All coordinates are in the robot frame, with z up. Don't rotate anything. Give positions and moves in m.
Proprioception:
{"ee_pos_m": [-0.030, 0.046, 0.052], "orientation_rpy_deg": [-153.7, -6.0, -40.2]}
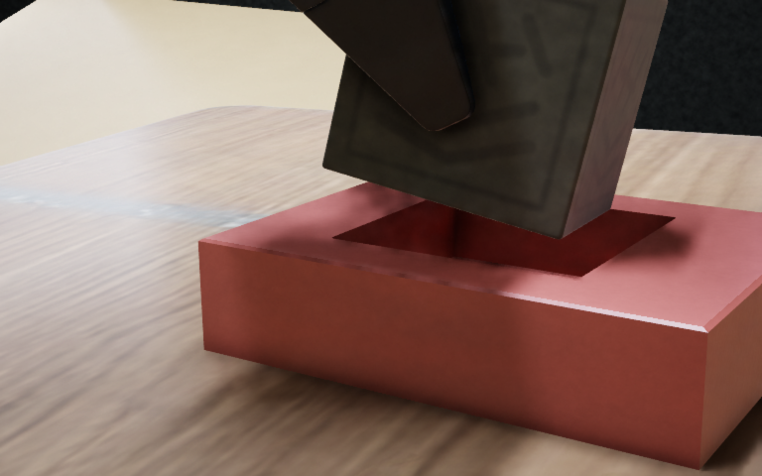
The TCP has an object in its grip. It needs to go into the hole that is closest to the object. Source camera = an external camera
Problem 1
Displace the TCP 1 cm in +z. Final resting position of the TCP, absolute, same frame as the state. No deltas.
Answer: [-0.030, 0.046, 0.062]
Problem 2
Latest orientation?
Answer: [-153.7, -6.0, -40.2]
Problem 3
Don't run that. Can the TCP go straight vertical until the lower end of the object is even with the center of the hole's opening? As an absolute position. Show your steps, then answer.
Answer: Now at [-0.030, 0.046, 0.052]
Move by [0.000, 0.000, -0.008]
x: -0.030 + 0.000 = -0.030
y: 0.046 + 0.000 = 0.046
z: 0.052 - 0.008 = 0.044
So: [-0.030, 0.046, 0.044]
